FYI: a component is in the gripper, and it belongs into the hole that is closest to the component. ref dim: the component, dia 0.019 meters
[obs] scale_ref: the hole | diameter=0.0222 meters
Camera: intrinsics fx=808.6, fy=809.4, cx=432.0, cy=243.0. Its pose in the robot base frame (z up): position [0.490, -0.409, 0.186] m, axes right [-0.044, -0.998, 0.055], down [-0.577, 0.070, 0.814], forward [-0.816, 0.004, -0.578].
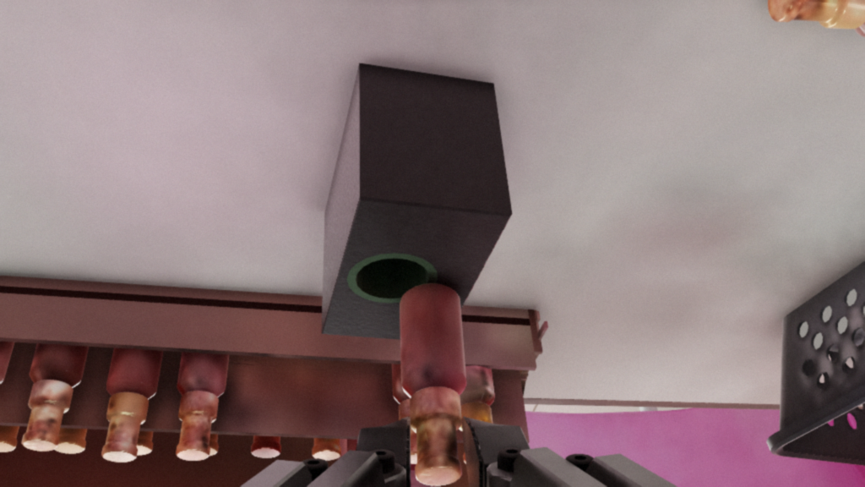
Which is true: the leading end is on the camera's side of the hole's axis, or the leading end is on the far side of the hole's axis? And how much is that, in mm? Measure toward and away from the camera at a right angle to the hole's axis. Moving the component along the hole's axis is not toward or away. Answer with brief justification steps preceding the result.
Leading end at (429,298), hole at (392,279)
Gap along the axis ≈ 1.8 mm
Pushed straight in, it lands at (429,293)
Its miss has a component of 16.2 px away from the camera
Scale that way ≈ 1.74 px/mm
Offset = 16.2 / 1.74 = 9.3 mm
So: 9.3 mm to the far side
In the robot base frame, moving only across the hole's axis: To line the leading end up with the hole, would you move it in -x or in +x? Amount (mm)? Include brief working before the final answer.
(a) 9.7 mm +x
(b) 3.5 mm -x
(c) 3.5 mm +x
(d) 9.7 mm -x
Move right ≈ -11.2 mm, along [-0.04, -1.00, 0.00]
Move away from the camera ≈ -9.3 mm, along [-1.00, 0.04, 0.00]
x: -11.2 × -0.04 + -9.3 × -1.0 = 9.7 mm
So: a
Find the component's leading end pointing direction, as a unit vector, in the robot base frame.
[-0.06, 0.00, -1.00]
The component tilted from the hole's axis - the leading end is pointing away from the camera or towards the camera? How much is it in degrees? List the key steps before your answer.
If it were straight, the component would be seen about 59° from end-on
It's seen about 55° from end-on
Its rear end leans 59 - 55 = 4° towards the camera, so its leading end points away from the camera
So: 4 degrees away
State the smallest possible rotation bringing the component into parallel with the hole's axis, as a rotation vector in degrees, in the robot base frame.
[0, -3, 0]
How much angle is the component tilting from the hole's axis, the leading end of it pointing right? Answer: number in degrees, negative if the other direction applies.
0
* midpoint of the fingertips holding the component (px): (436,425)
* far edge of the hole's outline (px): (394,298)
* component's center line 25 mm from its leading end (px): (433,368)
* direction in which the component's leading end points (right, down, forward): [-0.05, -0.78, 0.62]
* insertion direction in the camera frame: [-0.05, -0.81, 0.58]
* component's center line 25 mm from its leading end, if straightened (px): (434,371)
